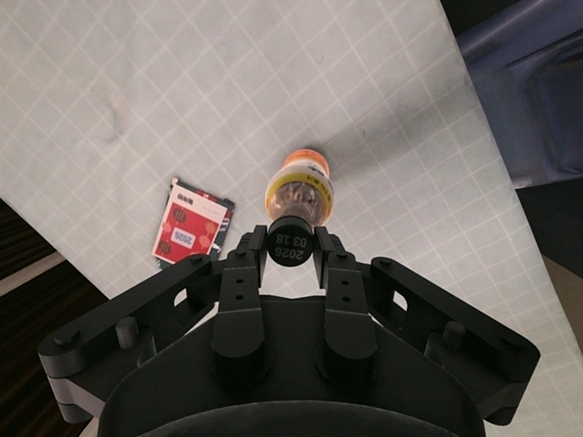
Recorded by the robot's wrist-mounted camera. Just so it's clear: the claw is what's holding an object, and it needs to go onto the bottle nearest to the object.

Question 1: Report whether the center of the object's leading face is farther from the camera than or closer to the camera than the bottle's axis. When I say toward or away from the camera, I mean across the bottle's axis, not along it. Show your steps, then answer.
Leading end at (290, 236), bottle at (294, 226)
Gap along the axis ≈ 21.9 mm
Pushed straight on, it lands at (293, 223)
Its miss has a component of 2.3 px closer to the camera
Scale that way ≈ 1.22 px/mm
Offset = 2.3 / 1.22 = 1.9 mm
So: Closer
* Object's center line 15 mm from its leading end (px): (290, 246)
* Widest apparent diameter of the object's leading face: 46 px
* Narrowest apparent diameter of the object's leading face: 42 px
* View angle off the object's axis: 23°
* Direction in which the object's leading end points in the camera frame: [-0.01, -0.33, 0.94]
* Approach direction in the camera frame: [0.09, -0.37, 0.92]
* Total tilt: 6°
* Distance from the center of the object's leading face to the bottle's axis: 2.3 mm
